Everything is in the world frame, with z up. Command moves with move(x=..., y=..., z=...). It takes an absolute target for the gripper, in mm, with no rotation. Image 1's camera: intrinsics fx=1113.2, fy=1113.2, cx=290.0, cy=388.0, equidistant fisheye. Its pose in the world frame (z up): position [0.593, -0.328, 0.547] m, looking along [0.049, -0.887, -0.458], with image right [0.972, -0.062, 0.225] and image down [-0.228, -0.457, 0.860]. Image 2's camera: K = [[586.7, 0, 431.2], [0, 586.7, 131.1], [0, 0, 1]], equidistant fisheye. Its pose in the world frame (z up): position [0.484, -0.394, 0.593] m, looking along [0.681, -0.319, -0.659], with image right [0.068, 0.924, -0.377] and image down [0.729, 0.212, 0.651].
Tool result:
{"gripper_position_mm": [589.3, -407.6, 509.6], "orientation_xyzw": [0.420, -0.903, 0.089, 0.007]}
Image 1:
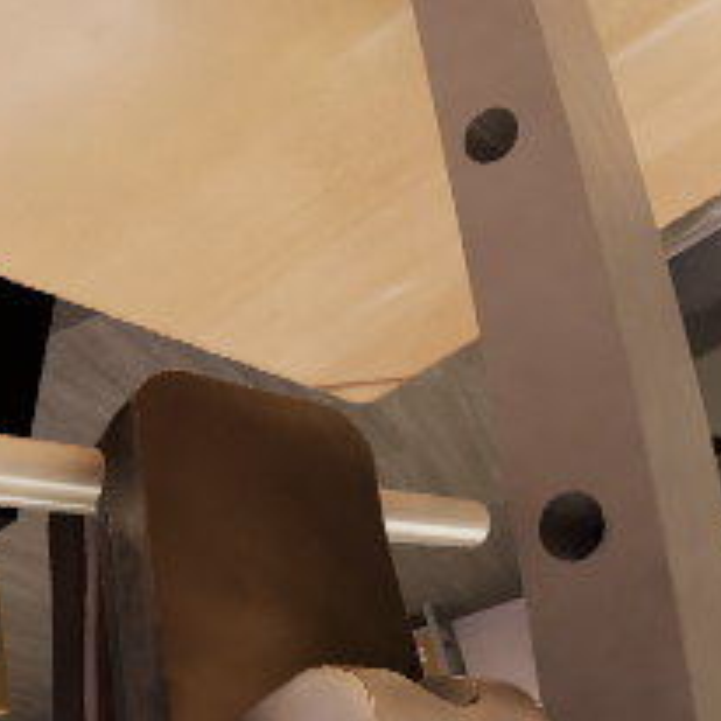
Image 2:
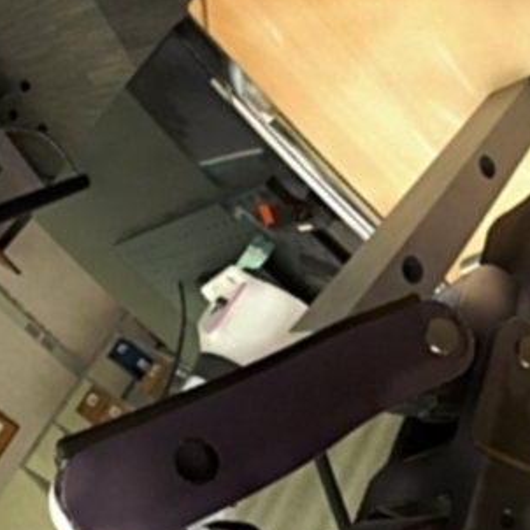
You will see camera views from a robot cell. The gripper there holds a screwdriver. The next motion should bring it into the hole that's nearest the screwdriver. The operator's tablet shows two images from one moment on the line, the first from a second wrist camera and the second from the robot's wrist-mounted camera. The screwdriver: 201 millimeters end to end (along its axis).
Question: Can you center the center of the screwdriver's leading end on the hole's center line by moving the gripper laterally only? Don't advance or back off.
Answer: move(x=589.1, y=-407.7, z=506.9)
